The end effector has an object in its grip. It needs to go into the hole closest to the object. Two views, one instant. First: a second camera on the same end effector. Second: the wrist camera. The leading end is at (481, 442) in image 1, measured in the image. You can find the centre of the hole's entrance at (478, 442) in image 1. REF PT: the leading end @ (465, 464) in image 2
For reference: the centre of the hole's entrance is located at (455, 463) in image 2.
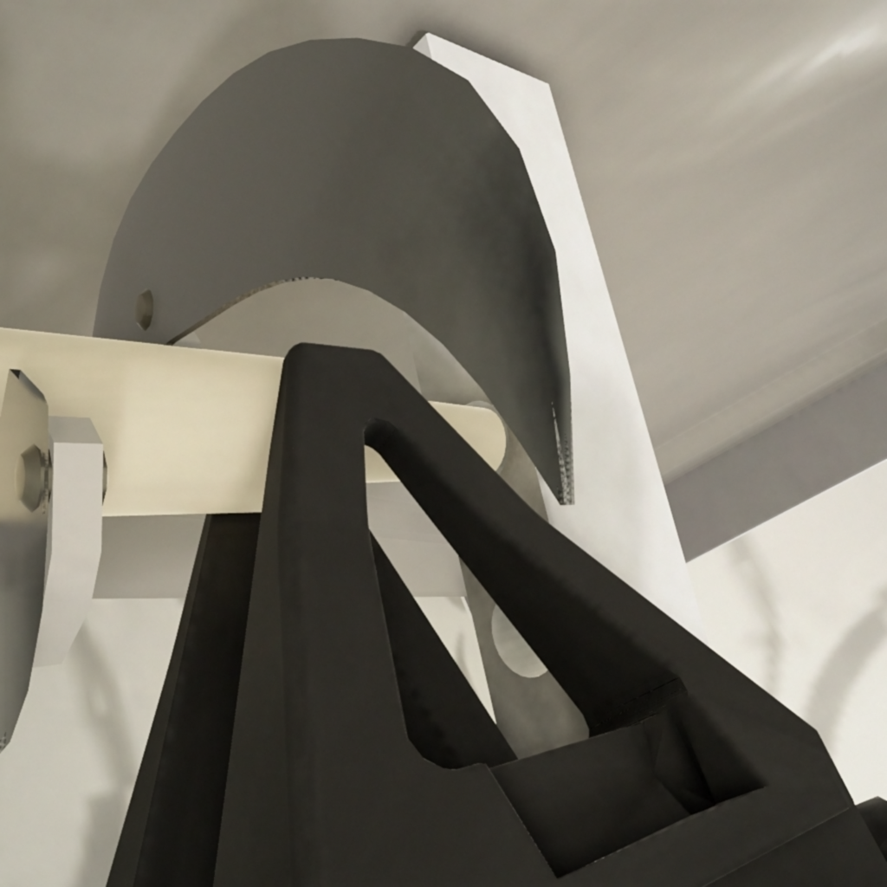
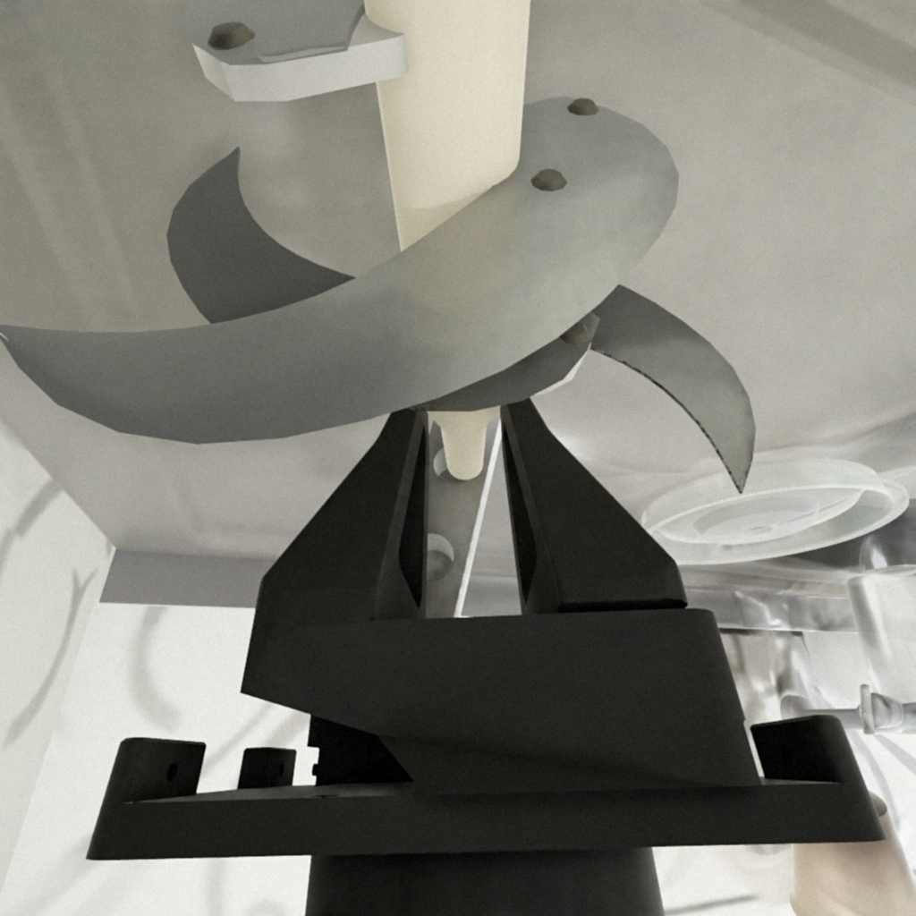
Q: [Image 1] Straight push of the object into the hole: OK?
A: Not yet. Swing the object's tail end 3° down in the image and 3° toward the camera, pivoting on its leading end. Shift the object 4.0 mm away from the camera. Then guide it straight in.
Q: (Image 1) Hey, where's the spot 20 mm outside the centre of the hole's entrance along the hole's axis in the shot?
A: (390, 445)
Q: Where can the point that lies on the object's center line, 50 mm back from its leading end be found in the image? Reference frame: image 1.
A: (204, 431)
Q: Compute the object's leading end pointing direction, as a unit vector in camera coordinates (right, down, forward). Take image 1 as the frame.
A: [0.77, 0.03, 0.63]
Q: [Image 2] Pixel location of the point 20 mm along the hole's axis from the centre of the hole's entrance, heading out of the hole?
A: (454, 433)
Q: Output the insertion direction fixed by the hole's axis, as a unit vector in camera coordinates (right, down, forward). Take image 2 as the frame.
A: [0.01, 0.47, 0.88]
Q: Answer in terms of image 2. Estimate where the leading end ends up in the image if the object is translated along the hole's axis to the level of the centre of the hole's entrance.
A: (465, 468)
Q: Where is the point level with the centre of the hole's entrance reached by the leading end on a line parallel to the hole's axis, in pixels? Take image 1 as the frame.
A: (494, 442)
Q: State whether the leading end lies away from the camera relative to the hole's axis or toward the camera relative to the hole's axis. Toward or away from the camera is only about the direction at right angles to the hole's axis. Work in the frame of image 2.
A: Toward
